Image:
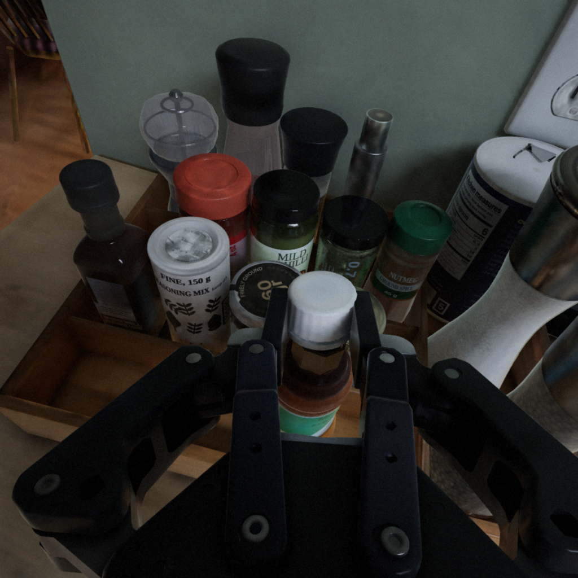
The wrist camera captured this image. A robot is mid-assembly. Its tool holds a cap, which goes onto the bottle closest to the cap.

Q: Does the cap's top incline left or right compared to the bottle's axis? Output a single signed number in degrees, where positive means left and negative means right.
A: 7
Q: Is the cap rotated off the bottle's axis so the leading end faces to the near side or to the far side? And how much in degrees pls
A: Near side, 10°
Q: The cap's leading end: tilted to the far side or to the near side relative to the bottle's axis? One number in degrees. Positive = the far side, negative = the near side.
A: -10
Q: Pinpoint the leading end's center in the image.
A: [319, 324]
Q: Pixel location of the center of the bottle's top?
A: [322, 332]
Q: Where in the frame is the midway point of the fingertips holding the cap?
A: [319, 308]
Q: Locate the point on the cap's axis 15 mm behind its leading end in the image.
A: [321, 298]
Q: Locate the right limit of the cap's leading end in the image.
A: [354, 330]
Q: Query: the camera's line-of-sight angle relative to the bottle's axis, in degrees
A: 34°
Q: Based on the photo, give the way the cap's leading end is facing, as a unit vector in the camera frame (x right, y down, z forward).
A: [-0.01, 0.76, 0.65]
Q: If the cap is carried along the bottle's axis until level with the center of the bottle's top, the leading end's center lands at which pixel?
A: [317, 331]
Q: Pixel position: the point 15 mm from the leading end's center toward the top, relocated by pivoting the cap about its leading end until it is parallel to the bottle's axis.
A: [324, 303]
